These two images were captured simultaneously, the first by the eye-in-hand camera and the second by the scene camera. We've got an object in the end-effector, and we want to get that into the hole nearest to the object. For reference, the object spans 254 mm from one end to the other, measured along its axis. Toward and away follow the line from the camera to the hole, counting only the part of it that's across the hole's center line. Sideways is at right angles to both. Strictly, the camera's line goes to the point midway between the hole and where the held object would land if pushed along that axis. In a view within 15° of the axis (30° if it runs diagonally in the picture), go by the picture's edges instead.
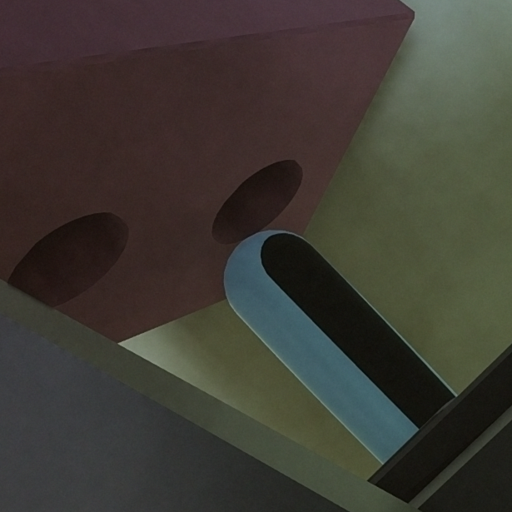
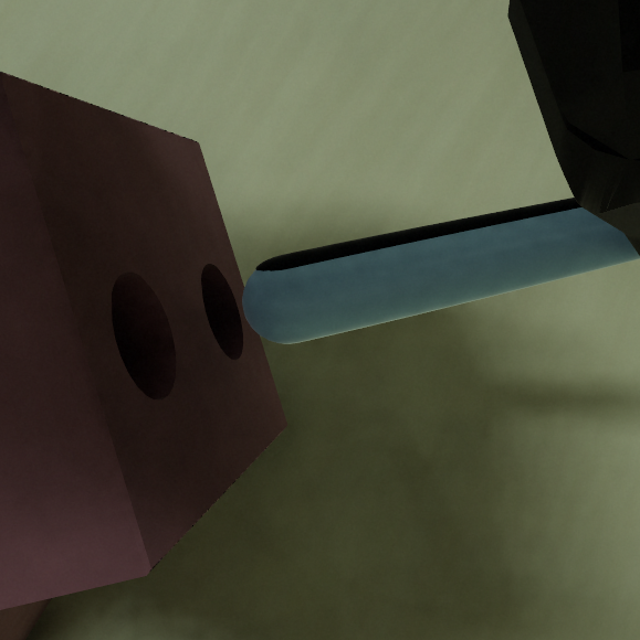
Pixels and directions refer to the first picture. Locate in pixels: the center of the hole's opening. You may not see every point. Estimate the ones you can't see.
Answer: (258, 202)
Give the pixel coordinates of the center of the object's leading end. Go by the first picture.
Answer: (241, 244)
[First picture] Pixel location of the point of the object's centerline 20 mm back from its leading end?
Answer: (339, 347)
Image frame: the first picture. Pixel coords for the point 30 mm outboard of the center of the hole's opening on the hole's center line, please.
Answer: (399, 343)
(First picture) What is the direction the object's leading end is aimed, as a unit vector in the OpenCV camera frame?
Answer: [-0.66, -0.69, 0.29]
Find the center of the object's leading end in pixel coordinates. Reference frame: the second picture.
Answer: (243, 309)
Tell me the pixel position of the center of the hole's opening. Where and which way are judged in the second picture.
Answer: (223, 311)
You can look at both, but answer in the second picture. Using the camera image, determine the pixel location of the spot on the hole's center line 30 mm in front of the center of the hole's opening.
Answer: (404, 254)
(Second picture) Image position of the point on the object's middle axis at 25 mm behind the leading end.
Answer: (410, 275)
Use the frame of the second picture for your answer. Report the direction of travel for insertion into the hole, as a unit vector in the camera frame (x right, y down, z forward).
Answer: [-0.92, 0.30, 0.25]
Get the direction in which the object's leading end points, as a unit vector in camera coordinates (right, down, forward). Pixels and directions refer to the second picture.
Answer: [-0.97, 0.20, 0.16]
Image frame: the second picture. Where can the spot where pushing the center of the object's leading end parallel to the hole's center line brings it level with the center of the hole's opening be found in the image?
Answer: (209, 320)
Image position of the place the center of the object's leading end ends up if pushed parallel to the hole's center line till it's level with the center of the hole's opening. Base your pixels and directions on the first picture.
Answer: (217, 219)
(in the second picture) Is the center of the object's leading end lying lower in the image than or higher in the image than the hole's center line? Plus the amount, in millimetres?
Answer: lower, 0.7 mm
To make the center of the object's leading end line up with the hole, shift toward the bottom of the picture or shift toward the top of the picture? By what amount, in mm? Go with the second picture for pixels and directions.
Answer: up, 0.7 mm
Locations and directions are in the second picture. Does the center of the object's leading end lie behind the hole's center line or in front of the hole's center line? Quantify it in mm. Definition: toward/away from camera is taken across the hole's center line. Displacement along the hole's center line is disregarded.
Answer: in front, 8.3 mm
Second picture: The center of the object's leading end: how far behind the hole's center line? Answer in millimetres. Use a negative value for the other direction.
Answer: -8.3
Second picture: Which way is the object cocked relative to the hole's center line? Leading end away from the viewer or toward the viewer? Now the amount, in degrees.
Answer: toward, 6°
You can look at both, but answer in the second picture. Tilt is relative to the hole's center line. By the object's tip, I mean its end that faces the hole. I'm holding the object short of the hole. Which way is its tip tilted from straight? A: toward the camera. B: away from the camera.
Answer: A
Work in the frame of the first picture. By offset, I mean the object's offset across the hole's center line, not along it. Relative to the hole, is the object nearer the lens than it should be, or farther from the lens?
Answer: Nearer
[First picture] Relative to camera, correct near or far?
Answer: Far
